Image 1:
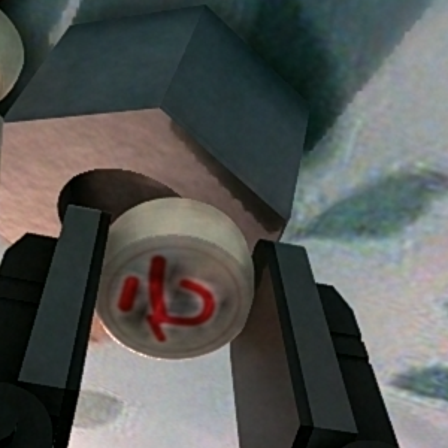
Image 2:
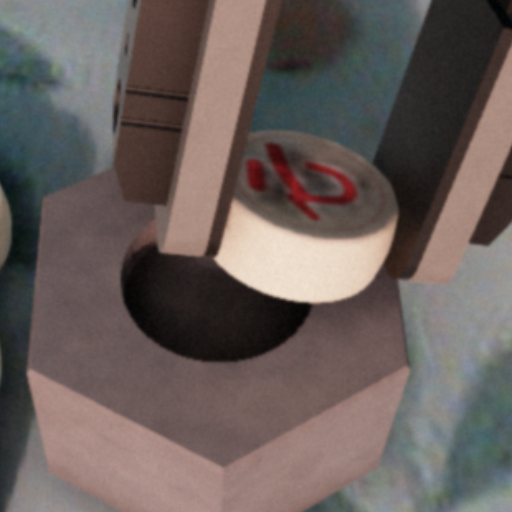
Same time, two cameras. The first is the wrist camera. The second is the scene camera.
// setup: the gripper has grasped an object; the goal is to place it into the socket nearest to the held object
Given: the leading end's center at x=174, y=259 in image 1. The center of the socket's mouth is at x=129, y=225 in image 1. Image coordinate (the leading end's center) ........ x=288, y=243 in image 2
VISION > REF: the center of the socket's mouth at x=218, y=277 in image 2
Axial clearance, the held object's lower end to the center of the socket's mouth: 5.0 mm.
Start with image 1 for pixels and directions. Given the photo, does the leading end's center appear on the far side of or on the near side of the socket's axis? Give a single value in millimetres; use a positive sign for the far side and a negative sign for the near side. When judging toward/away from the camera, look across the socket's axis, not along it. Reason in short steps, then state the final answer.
Image 1: leading end at x=174, y=259, socket at x=129, y=225
Image 2: leading end at x=288, y=243, socket at x=218, y=277
Let g be the gap along the axis, d the offset away from image 1's camera, and s the offset to the right in image 1
s ≈ 9.0 mm
In image 1 it looks 2.1 mm out along the axis: 0.77 g + 0.63 d - 0.03 s = 2.1
In image 2 it looks 4.9 mm out along the axis: 0.57 g - 0.83 d + 0.01 s = 4.9
Solving: g = 5.0 mm, d = -2.4 mm
=> -2.4
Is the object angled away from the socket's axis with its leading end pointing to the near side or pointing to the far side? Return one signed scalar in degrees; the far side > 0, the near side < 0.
16
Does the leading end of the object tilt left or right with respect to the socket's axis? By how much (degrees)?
left, 10°
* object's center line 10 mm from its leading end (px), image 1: x=173, y=301
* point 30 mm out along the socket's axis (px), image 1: x=63, y=384
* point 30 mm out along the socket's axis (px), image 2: x=225, y=126
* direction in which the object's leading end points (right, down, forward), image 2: [-0.24, 0.77, 0.60]
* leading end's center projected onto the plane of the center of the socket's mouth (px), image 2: x=285, y=264
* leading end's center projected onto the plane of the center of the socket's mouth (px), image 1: x=181, y=236
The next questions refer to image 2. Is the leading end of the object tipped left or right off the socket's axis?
left
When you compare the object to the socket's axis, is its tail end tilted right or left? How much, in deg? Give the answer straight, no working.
right, 9°
